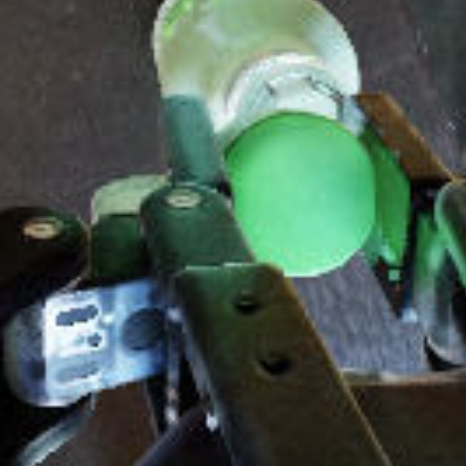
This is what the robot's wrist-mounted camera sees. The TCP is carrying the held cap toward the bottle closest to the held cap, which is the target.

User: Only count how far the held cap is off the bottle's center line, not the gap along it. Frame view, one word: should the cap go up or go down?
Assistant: up

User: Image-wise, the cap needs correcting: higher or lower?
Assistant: Higher

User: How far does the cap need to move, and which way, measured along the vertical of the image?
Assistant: 5.4 mm toward the top

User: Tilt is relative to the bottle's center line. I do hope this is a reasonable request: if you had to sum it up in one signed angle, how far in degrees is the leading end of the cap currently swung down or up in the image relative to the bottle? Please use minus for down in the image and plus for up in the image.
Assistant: -9°

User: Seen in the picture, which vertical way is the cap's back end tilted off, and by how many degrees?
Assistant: Up, 9°

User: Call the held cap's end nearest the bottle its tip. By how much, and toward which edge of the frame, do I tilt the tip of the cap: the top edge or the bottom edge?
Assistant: 9° toward the top edge

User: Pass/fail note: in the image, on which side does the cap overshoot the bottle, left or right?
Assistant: Left

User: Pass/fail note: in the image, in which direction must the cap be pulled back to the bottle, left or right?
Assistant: Right

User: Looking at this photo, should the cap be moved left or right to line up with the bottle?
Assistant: It should be moved right.
